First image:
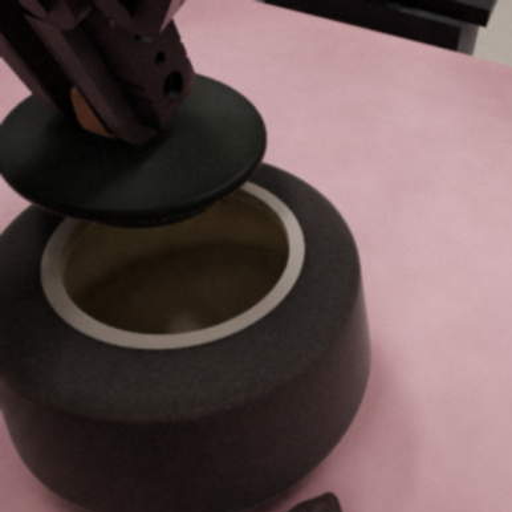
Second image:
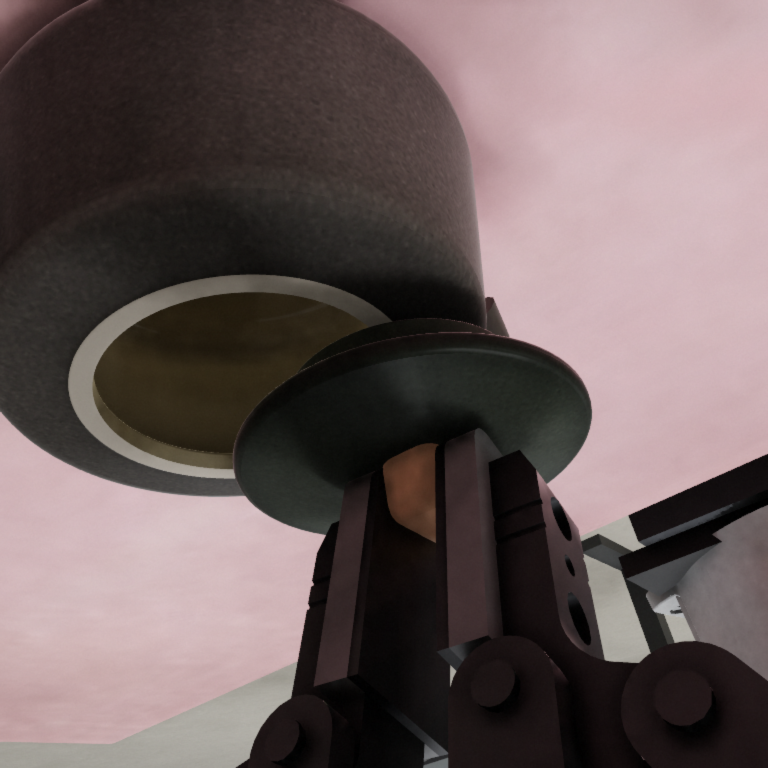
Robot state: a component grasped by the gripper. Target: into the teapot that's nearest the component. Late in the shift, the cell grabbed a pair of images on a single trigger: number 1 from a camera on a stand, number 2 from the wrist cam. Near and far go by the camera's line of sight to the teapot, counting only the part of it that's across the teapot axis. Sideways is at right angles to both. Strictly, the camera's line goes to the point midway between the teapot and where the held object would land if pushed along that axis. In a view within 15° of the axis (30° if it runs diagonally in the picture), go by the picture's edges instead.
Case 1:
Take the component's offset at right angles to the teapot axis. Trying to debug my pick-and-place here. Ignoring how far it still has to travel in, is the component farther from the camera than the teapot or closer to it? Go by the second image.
Farther

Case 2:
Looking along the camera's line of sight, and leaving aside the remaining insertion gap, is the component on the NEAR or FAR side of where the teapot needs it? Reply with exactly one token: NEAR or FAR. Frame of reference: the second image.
FAR

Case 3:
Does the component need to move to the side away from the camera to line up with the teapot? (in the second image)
No

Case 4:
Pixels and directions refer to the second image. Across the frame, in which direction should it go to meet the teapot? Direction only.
left
